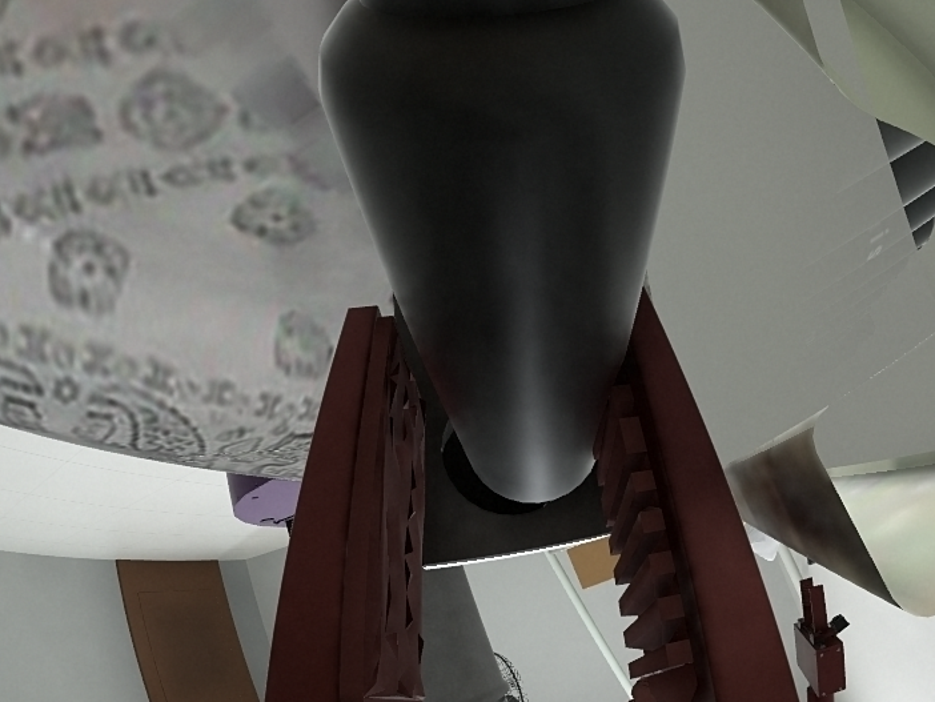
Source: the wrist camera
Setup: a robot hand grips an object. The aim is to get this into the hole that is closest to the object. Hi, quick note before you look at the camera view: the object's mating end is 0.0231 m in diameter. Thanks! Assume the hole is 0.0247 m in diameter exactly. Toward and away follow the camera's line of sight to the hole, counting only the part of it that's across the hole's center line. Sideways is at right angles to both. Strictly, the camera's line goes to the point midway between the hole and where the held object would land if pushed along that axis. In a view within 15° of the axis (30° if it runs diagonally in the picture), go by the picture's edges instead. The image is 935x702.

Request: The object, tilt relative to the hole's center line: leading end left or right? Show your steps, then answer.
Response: Leading end at (533, 441)
50 mm back along its center line: (518, 248)
If it were straight, that would be at (634, 280)
The difference has a component of 117.3 px left
At about 11.27 px/mm, that's 117.3 / 11.27 = 10.4 mm
Its rear end leans asin(10.4 / 50) = 12° that way, so its leading end points right
Answer: right
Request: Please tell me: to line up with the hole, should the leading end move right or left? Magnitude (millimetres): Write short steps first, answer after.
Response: Leading end at (533, 441), hole at (509, 448)
Gap along the axis ≈ 4.5 mm
Pushed straight in, it lands at (528, 447)
Its miss has a component of 16.1 px right
Scale that way ≈ 5.43 px/mm
Offset = 16.1 / 5.43 = 3.0 mm
Answer: 3.0 mm left
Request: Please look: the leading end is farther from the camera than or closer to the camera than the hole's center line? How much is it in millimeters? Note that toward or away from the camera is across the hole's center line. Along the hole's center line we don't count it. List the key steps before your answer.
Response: Leading end at (533, 441), hole at (509, 448)
Gap along the axis ≈ 4.5 mm
Pushed straight in, it lands at (528, 447)
Its miss has a component of 10.2 px farther from the camera
Scale that way ≈ 5.15 px/mm
Offset = 10.2 / 5.15 = 2.0 mm
Answer: 2.0 mm farther
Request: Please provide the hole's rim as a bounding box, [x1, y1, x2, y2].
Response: [441, 386, 575, 514]
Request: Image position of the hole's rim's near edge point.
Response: (474, 504)
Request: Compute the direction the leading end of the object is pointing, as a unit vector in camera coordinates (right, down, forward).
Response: [0.06, 0.57, 0.82]
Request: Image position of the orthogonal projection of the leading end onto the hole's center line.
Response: (513, 441)
